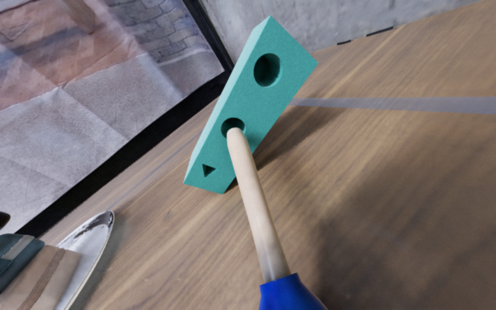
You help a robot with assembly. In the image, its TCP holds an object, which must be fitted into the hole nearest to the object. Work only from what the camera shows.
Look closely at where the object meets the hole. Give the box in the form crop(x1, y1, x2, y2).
crop(180, 100, 290, 210)
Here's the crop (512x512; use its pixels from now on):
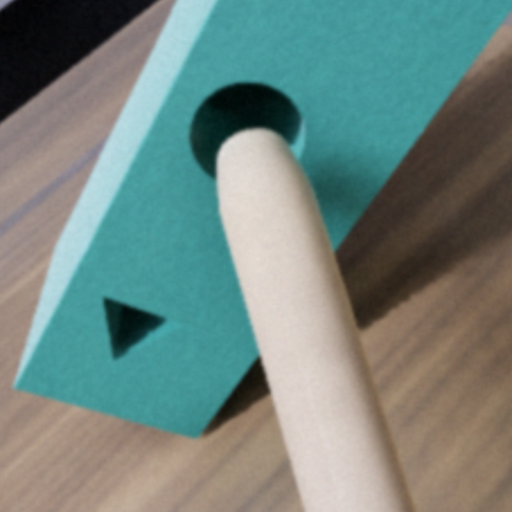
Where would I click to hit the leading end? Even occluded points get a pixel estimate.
x=251, y=151
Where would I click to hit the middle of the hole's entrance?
x=248, y=137
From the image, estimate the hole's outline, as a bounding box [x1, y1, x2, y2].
[189, 82, 305, 188]
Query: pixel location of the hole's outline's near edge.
x=239, y=82
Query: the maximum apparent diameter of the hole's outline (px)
115 px
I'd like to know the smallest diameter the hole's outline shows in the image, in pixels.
105 px
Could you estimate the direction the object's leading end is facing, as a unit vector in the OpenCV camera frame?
[-0.25, -0.72, 0.64]
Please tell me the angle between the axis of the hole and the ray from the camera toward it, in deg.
25°
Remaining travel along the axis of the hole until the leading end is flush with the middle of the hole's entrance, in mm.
6.0 mm
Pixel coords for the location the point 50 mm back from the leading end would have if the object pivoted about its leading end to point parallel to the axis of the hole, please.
x=279, y=322
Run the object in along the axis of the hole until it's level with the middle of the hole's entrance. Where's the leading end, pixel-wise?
x=249, y=138
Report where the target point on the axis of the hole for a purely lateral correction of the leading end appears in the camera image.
x=250, y=151
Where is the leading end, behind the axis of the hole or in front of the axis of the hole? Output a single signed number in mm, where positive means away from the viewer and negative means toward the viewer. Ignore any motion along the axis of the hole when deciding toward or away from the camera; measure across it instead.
0.1
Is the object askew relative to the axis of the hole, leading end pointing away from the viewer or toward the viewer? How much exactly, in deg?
Toward, 13°
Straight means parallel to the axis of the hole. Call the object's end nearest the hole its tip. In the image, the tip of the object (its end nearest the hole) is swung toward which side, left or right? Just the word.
left
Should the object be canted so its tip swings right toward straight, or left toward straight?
Right
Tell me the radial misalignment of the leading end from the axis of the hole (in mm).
0.3 mm
